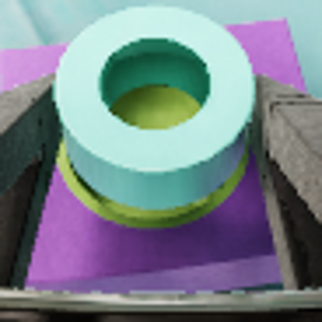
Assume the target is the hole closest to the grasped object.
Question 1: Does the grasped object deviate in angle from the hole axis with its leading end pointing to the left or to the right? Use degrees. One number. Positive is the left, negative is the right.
1
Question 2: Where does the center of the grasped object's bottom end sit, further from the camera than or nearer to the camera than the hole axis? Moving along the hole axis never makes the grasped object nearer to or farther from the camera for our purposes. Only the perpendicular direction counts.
nearer
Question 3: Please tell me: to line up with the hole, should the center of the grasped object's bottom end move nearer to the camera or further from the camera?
further
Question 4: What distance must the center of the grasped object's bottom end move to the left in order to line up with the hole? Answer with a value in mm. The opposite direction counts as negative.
1
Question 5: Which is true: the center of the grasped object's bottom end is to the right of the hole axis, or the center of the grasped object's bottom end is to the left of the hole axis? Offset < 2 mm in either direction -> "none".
none
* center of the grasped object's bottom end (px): (155, 126)
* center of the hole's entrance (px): (152, 137)
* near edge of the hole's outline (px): (156, 218)
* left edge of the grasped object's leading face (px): (63, 129)
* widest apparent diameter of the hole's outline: 174 px
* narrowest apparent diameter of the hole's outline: 153 px
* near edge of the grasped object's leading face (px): (159, 210)
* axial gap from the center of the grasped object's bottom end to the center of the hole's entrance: 15 mm
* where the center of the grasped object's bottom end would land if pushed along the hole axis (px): (156, 155)
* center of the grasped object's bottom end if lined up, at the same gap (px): (150, 108)
